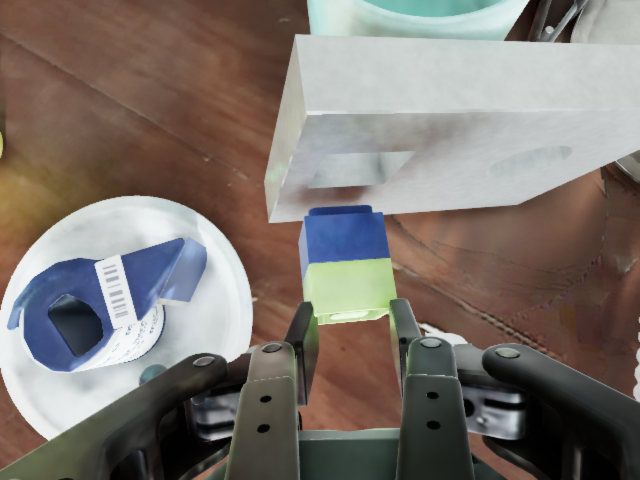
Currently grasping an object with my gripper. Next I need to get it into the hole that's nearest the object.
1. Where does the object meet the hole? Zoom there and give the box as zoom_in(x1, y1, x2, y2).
zoom_in(220, 100, 470, 350)
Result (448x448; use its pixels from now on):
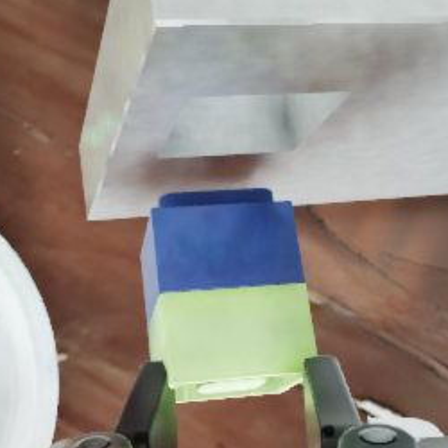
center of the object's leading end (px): [208, 211]
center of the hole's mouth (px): [247, 127]
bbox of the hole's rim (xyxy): [156, 91, 353, 158]
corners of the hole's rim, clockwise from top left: [188, 97], [353, 91], [293, 151], [156, 158]
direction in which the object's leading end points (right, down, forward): [-0.11, -0.94, 0.31]
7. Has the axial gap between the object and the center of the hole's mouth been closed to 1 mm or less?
no
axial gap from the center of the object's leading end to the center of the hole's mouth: 12.0 mm
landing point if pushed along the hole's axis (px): [201, 164]
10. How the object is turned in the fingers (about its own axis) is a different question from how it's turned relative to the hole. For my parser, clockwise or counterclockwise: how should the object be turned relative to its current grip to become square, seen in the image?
counterclockwise
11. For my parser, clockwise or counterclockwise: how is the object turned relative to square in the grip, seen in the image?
clockwise
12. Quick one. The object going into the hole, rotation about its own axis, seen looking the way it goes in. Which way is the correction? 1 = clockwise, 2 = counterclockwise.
1
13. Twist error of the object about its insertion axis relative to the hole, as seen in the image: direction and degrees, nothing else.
counterclockwise 4°
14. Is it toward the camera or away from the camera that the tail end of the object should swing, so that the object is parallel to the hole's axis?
away
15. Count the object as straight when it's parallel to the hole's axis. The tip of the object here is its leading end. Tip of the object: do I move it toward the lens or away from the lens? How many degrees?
Toward the lens, 7°
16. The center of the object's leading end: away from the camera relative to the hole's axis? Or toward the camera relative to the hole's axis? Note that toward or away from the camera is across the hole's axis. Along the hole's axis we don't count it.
away
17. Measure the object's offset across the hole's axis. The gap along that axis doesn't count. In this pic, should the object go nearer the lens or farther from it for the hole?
Nearer
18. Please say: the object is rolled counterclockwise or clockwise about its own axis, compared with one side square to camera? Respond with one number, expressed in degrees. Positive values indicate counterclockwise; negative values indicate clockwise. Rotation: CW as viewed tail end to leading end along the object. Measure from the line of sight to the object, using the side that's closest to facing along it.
-12
